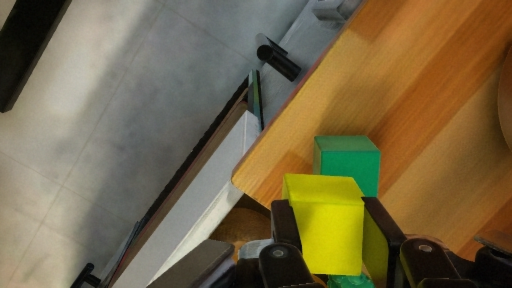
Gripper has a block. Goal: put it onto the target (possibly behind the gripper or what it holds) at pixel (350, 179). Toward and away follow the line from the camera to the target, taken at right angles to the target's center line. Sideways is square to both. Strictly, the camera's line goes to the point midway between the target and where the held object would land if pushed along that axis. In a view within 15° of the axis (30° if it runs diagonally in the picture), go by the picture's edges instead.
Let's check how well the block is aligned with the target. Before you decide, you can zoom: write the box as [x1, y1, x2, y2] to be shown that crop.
[190, 68, 410, 288]
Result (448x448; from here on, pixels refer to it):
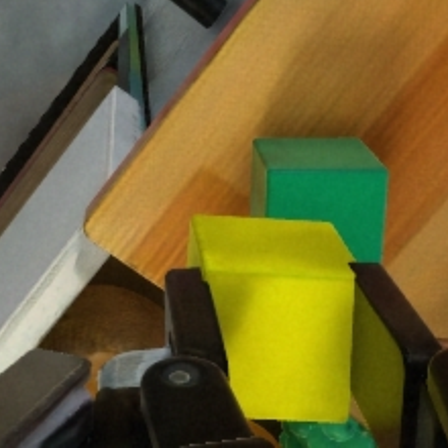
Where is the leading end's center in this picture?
[254, 282]
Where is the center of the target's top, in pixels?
[325, 226]
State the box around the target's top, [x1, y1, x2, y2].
[264, 169, 389, 281]
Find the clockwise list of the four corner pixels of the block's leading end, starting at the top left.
[190, 212], [332, 220], [314, 348], [178, 341]
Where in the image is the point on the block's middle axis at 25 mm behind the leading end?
[274, 338]
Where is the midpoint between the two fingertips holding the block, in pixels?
[272, 306]
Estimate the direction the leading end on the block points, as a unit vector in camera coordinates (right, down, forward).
[-0.02, -0.28, 0.96]
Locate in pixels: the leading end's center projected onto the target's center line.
[358, 282]
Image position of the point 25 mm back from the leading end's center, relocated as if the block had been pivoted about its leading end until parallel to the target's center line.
[272, 340]
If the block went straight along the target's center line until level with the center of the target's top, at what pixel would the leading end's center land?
[236, 226]
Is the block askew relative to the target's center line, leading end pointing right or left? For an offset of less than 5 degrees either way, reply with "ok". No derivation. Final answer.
ok
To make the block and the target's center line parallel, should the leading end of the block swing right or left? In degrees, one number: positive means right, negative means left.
1
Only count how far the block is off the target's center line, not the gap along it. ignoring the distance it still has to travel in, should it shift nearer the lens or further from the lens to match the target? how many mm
further from the lens, 9 mm
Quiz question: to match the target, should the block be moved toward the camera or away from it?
Away from it
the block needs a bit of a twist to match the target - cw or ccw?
ccw
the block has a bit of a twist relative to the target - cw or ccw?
cw
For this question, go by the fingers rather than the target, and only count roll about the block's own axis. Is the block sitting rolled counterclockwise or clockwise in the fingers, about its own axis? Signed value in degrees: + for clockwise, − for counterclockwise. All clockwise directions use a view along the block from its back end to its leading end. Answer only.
5
